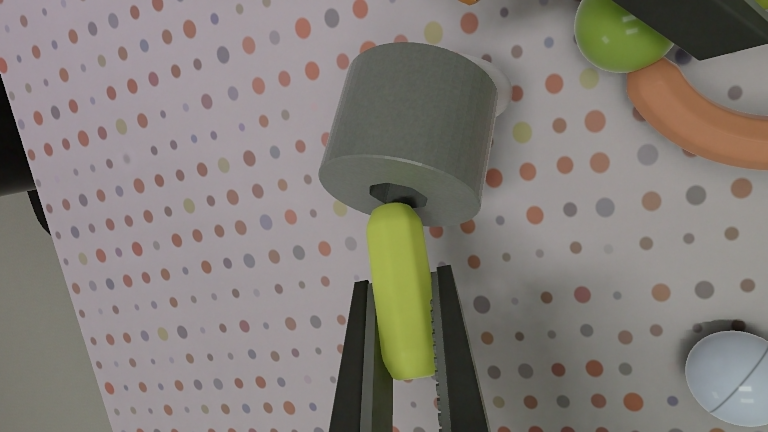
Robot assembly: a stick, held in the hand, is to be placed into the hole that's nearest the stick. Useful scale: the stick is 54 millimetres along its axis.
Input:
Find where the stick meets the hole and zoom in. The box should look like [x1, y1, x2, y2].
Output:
[230, 110, 540, 420]
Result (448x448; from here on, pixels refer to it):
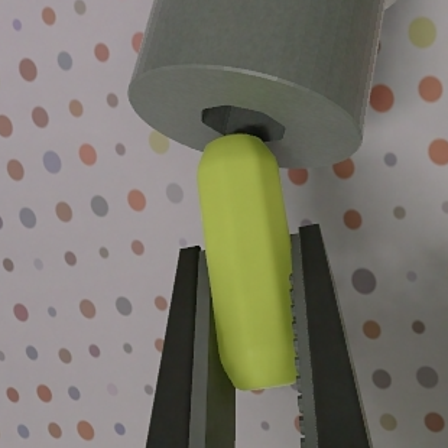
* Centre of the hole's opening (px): (242, 124)
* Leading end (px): (232, 142)
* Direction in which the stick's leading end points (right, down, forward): [-0.13, -0.93, 0.34]
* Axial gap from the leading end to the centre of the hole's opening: 2.9 mm
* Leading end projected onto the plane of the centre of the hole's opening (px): (235, 130)
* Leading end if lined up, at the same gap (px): (240, 136)
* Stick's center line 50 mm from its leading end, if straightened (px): (181, 365)
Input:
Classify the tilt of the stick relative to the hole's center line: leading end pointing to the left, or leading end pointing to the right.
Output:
Left
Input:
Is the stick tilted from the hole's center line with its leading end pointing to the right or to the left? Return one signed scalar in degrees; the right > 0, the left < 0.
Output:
-20
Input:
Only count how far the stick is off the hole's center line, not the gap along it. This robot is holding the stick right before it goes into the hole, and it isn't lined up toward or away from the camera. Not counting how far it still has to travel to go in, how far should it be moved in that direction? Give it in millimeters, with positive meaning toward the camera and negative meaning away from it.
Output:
+4.7 mm
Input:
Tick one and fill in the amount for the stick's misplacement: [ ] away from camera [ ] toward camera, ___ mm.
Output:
Away from camera, 4.7 mm
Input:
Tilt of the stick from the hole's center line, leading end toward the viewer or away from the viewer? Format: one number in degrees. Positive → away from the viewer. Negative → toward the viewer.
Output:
+2
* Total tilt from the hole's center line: 20 deg
